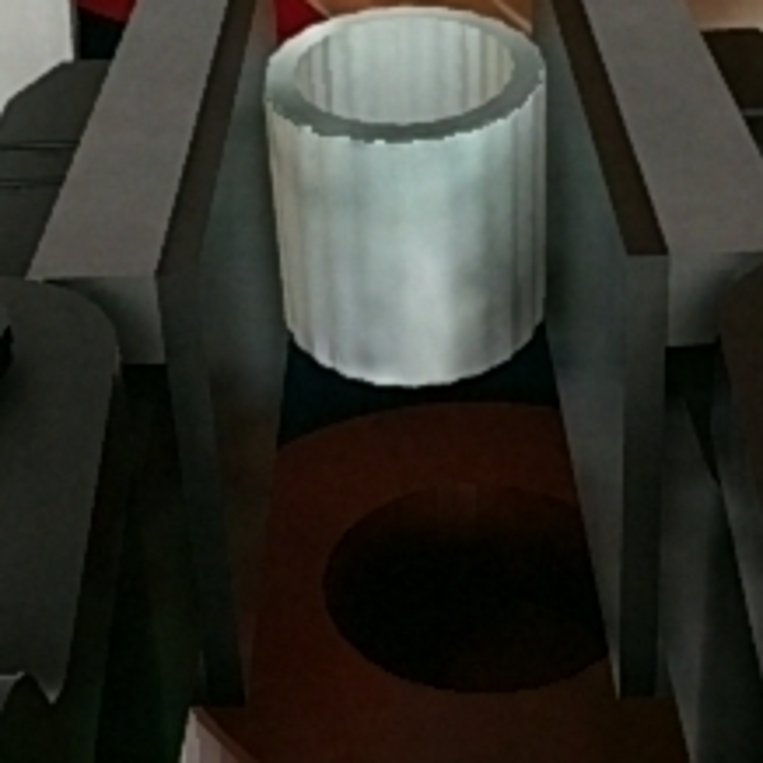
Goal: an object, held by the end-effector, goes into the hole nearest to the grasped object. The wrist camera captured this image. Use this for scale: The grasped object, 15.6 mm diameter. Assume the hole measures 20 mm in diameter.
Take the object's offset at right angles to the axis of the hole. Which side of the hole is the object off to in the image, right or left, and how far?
Left, 3.7 mm
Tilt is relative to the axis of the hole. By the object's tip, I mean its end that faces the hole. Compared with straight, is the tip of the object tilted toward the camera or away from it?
The tip is tilted 6° away from the camera.
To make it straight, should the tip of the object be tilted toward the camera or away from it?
The tip should be tilted 6° toward the camera.
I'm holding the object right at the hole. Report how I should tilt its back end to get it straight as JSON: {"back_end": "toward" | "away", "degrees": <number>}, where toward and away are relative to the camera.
{"back_end": "away", "degrees": 6}
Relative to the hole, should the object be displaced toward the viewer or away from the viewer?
Toward the viewer
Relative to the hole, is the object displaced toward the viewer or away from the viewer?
Away from the viewer
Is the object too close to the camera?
No.
